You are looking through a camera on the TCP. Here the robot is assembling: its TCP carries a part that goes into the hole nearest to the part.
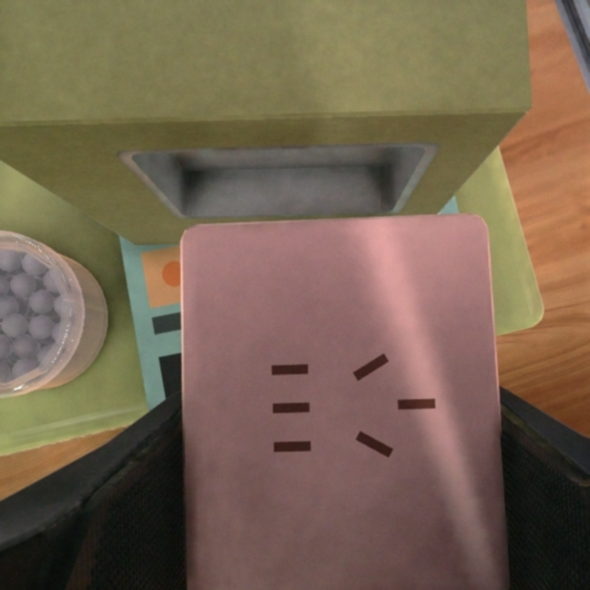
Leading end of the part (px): [330, 243]
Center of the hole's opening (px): [283, 188]
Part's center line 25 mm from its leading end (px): [334, 350]
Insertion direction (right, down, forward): [-0.02, -1.00, 0.10]
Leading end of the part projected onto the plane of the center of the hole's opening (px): [328, 170]
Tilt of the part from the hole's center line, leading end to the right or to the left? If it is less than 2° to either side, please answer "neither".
neither
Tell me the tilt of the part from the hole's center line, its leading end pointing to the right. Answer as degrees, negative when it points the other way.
-0.8
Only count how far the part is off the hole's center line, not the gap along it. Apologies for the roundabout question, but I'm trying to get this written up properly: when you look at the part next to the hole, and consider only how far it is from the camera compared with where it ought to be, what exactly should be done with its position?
Move it farther from the camera
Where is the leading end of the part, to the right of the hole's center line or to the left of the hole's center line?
Right
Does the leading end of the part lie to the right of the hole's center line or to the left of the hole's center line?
Right
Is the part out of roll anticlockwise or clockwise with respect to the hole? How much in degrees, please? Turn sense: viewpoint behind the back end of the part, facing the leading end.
1.0° anticlockwise
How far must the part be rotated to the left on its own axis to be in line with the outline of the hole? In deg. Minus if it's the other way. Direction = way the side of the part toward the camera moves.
-1.0
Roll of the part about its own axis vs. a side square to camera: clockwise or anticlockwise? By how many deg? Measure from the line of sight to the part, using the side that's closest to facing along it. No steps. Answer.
1.1° clockwise
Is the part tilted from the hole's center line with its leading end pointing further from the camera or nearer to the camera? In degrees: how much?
0.9° further
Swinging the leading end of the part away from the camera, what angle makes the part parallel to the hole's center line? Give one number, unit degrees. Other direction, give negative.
-0.9
